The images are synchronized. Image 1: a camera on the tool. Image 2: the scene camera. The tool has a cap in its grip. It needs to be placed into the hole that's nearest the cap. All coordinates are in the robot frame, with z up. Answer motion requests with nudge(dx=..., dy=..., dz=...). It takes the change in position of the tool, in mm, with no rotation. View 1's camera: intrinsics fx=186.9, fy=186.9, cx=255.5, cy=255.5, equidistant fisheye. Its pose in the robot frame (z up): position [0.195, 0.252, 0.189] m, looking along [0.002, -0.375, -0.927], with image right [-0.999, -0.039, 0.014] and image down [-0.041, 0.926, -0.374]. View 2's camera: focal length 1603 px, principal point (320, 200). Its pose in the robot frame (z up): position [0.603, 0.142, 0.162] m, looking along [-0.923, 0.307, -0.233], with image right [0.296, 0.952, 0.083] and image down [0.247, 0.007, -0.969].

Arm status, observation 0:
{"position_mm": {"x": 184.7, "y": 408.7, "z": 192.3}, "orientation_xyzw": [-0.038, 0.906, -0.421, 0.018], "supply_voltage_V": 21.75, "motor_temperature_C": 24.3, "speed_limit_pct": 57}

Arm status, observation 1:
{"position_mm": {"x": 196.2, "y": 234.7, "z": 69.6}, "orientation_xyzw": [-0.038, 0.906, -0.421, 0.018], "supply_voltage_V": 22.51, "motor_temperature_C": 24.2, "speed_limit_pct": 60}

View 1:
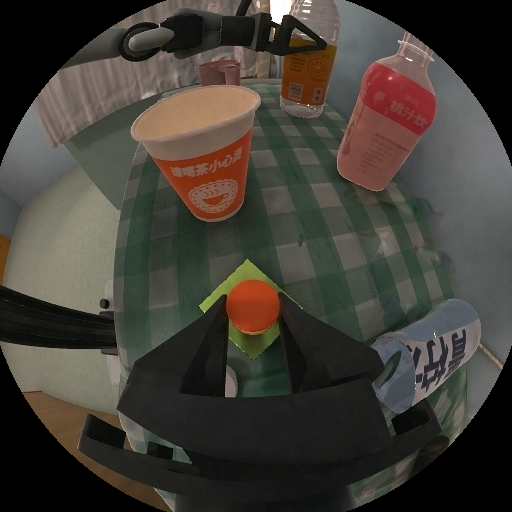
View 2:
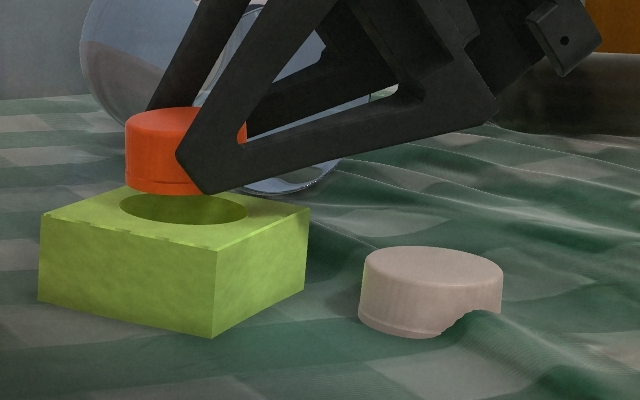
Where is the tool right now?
{"x": 196.2, "y": 234.7, "z": 69.6}

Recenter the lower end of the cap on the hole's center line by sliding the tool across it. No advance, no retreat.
nudge(dx=-0.2, dy=-0.4, dz=0.0)

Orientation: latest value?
[-0.038, 0.906, -0.421, 0.018]

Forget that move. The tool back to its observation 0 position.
nudge(dx=-11.5, dy=174.0, dz=122.7)
